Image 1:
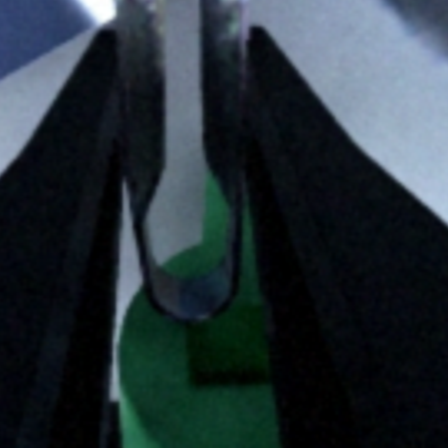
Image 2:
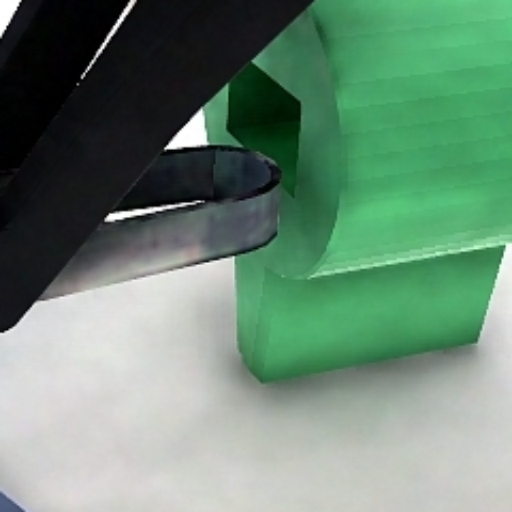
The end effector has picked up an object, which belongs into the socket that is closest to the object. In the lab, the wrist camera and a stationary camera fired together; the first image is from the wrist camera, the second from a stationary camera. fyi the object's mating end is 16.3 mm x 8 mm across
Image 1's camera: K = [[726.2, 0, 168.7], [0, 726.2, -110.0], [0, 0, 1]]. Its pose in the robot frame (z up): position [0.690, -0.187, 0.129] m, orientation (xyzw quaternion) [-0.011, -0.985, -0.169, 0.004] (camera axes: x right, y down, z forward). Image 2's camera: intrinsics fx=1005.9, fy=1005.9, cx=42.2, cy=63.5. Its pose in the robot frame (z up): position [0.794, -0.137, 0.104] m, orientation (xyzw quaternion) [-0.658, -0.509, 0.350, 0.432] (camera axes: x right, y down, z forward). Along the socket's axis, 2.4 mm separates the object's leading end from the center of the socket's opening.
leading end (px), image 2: (274, 188)
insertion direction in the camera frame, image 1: [0.02, 0.94, 0.33]
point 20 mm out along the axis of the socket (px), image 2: (124, 135)
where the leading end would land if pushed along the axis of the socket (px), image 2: (291, 185)
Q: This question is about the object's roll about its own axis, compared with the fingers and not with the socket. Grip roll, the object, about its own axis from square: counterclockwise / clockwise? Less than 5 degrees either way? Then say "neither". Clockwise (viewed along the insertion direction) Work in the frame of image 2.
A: neither
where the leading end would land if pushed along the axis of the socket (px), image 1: (191, 314)
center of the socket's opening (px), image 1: (255, 342)
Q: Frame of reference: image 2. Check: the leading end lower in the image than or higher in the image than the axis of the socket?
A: lower
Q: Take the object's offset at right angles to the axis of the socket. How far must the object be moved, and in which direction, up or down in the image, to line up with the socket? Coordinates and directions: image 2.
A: 9.7 mm up
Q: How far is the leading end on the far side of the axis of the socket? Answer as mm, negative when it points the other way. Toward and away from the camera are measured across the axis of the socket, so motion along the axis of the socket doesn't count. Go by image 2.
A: -6.1
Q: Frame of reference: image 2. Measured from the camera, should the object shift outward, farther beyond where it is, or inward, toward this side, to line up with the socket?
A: Outward
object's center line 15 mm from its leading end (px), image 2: (167, 204)
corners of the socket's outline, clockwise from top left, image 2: (230, 44), (301, 103), (294, 199), (226, 130)
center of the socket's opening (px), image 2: (260, 117)
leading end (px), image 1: (191, 304)
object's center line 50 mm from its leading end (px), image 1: (186, 45)
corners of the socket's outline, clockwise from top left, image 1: (184, 307), (313, 302), (333, 381), (188, 387)
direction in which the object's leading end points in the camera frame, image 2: [0.97, -0.12, 0.21]
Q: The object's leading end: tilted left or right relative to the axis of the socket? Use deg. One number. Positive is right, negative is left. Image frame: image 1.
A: 0
